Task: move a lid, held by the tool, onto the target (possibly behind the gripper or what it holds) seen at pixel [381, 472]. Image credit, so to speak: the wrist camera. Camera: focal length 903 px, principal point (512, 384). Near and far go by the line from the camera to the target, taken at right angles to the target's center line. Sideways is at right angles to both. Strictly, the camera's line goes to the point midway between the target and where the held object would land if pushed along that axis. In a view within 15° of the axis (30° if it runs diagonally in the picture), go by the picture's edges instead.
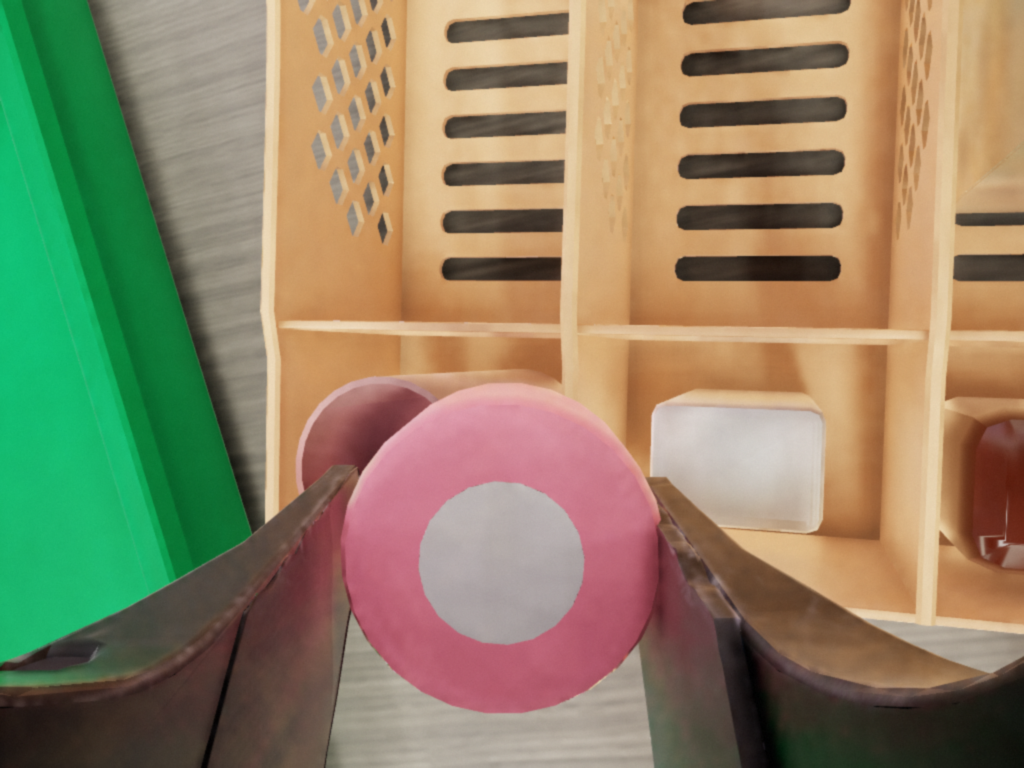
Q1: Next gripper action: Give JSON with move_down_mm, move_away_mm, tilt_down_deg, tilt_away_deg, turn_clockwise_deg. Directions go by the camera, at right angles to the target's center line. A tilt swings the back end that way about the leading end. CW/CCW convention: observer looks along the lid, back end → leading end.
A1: {"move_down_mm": -16.8, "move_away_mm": 36.4, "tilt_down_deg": -8, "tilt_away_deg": 13, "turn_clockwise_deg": 0}
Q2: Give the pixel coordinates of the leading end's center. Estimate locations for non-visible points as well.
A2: (506, 521)
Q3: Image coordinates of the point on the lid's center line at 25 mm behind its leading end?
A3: (501, 563)
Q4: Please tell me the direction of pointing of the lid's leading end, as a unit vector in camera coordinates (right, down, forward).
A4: [0.02, -0.07, 1.00]
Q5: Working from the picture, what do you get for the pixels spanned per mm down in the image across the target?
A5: 4.7
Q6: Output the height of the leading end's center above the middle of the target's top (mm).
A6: 40.0 mm
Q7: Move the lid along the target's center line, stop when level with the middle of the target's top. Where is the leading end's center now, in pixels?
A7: (563, 486)
